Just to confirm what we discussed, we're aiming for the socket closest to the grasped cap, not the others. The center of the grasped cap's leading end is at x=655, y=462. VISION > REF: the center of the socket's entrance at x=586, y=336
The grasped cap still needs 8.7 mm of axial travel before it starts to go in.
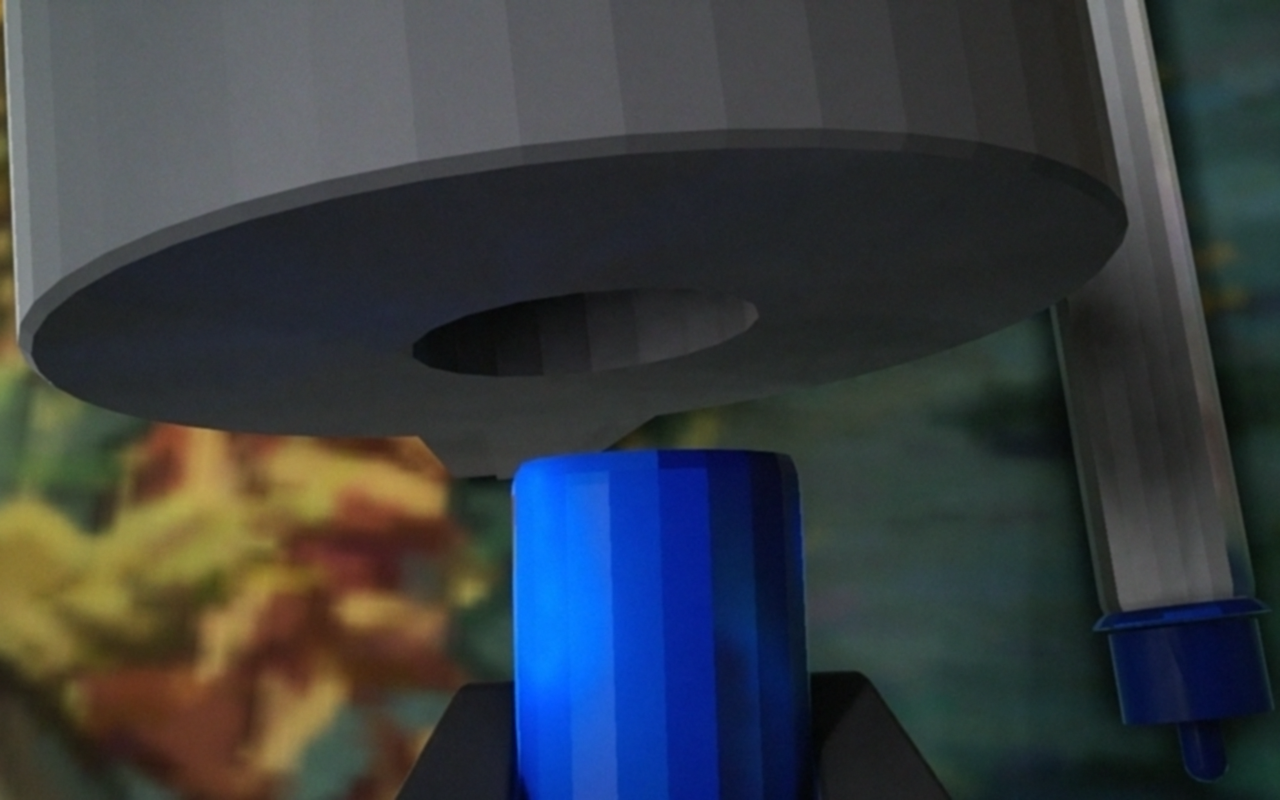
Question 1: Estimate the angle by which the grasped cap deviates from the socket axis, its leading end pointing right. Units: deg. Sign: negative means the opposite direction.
5
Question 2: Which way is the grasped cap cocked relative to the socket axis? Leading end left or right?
Right
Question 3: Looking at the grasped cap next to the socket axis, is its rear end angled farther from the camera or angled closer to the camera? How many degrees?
3° farther
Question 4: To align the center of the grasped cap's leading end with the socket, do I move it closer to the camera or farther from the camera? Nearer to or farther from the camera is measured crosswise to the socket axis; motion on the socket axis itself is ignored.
Farther
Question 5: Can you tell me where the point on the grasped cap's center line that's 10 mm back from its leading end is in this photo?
x=661, y=628
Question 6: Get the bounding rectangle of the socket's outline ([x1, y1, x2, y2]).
[412, 288, 756, 376]
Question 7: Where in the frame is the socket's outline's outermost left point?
x=412, y=357
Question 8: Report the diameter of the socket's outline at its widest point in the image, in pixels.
346
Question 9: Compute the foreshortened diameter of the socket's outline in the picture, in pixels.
80
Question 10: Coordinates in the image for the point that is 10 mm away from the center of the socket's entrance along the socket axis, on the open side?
x=604, y=493
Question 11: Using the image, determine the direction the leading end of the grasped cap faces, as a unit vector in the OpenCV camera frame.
[-0.03, -0.99, 0.13]
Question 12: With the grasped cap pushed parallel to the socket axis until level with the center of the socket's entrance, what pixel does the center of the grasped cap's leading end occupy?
x=638, y=323
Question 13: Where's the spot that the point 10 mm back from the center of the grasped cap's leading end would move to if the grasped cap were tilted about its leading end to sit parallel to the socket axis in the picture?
x=675, y=627
